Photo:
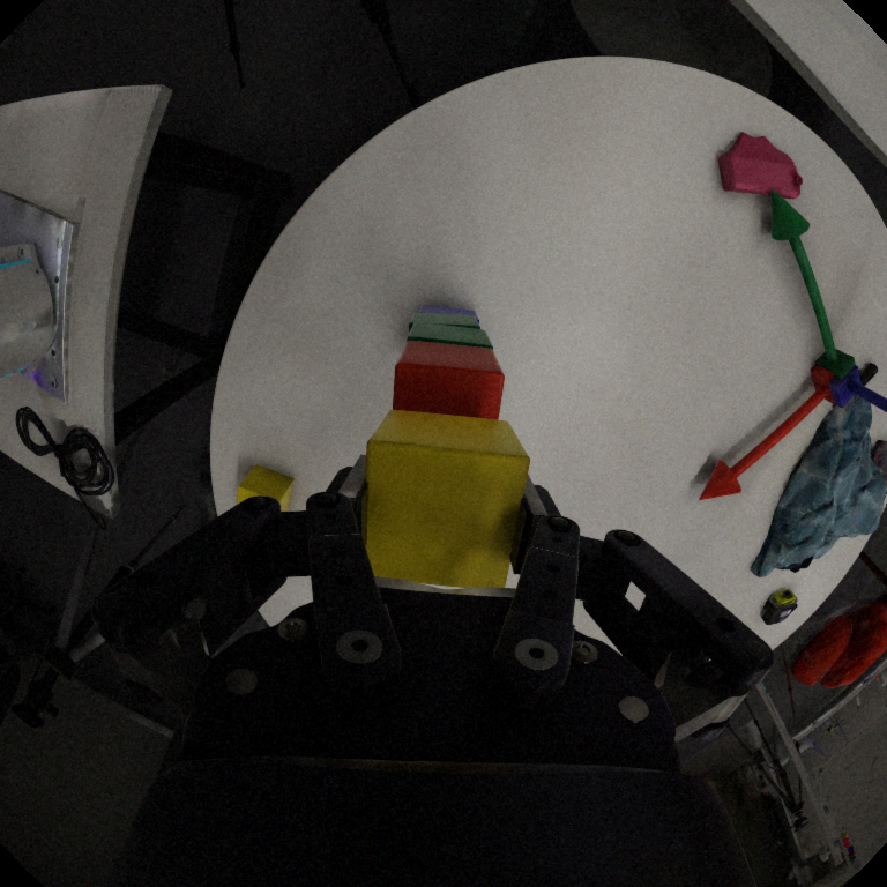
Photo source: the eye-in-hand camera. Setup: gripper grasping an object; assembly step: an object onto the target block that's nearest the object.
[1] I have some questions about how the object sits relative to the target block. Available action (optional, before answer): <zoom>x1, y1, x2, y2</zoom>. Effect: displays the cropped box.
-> <zoom>340, 320, 640, 620</zoom>
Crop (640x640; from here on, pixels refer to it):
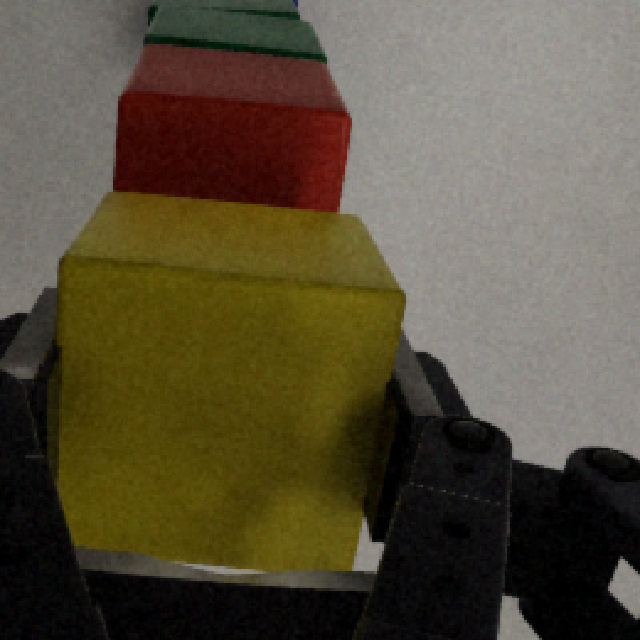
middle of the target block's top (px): (224, 209)
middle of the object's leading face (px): (220, 322)
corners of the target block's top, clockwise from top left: (117, 90), (354, 114), (320, 315), (106, 296)
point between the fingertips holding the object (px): (219, 349)
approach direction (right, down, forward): [0.01, -0.45, 0.89]
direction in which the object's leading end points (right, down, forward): [0.00, -0.28, 0.96]
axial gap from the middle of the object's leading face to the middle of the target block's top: 26 mm
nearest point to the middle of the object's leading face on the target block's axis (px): (224, 261)
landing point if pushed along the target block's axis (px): (221, 264)

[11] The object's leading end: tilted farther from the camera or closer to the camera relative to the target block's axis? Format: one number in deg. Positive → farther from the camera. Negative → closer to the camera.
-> 10

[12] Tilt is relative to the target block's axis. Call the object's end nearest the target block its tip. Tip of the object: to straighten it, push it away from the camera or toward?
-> Toward

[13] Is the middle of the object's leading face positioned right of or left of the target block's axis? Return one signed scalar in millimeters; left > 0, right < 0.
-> 0

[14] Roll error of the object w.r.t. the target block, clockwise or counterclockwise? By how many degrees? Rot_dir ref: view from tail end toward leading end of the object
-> 0°

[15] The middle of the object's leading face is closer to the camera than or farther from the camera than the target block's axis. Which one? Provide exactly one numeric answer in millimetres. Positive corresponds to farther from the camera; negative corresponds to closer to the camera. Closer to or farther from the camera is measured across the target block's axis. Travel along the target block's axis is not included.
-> 14

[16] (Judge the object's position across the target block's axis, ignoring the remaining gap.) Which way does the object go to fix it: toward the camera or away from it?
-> Toward the camera, 14 mm.

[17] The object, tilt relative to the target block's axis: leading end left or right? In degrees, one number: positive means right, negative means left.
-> 0
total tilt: 10°
